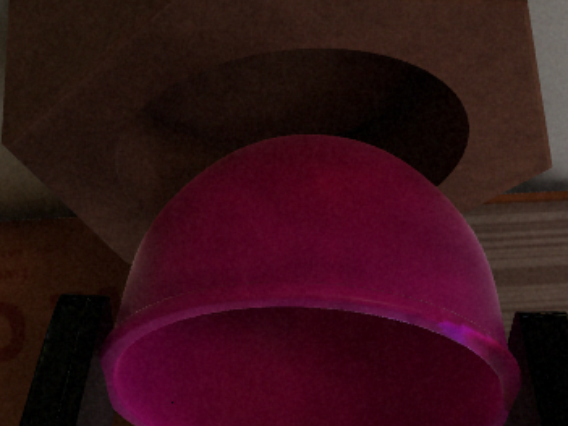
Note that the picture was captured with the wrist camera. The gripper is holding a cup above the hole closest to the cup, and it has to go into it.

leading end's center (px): (313, 196)
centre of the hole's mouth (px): (291, 158)
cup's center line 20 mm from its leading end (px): (309, 307)
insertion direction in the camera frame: [-0.07, -0.86, 0.50]
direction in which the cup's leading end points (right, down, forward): [0.08, -0.82, 0.56]
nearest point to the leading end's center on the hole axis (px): (294, 187)
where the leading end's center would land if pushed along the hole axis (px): (310, 168)
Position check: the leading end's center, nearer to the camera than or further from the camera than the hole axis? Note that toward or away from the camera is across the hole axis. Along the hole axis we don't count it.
further
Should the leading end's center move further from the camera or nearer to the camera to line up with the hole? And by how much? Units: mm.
3.7 mm nearer
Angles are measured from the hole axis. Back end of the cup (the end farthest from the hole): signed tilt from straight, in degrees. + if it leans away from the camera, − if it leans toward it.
-5°
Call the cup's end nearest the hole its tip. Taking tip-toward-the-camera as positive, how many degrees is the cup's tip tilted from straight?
-5 degrees
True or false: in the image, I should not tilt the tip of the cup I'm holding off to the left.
False
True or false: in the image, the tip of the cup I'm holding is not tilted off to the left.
True
